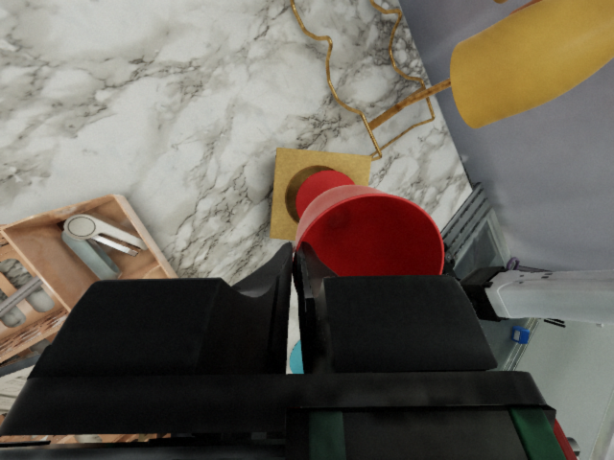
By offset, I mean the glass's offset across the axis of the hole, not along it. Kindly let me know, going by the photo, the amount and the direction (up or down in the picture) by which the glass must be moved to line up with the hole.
Up, 5.1 mm
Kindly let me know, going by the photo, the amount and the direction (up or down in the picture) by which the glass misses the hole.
Down, 5.1 mm
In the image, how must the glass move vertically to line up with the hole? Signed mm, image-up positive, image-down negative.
+5.1 mm
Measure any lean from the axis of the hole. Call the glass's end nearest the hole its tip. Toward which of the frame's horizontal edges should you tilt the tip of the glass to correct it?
Toward the bottom edge
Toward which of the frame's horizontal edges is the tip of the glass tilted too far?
Toward the top edge
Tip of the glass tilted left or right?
Left
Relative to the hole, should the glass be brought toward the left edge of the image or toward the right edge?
It should be brought toward the left edge.
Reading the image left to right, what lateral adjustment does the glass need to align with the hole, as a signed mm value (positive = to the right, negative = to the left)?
-12.1 mm
